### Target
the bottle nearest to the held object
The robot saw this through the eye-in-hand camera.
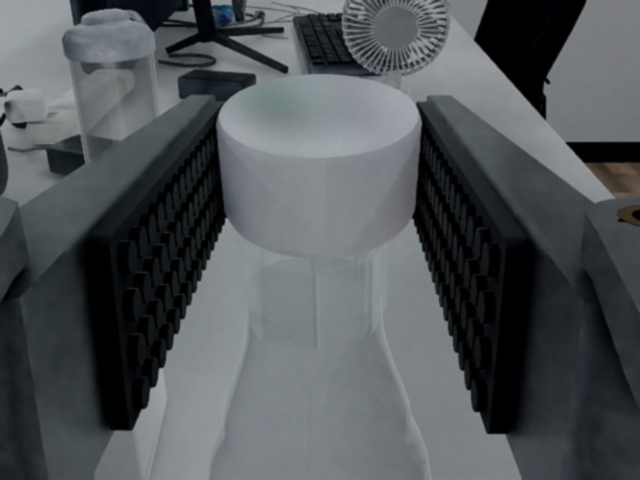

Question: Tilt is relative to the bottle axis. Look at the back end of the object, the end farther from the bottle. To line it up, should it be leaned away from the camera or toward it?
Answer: Away
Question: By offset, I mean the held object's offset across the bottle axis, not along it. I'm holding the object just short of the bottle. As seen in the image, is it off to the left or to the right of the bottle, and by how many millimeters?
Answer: To the right, 1.6 mm
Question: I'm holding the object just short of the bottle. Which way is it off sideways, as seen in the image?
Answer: Right.
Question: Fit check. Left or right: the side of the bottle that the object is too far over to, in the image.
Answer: Right
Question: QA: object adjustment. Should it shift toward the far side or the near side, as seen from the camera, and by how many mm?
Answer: Far side, 1.7 mm
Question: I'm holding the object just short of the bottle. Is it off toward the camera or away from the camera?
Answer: It's off toward the camera.
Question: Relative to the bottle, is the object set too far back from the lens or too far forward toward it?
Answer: Too far forward toward the lens, 1.7 mm.
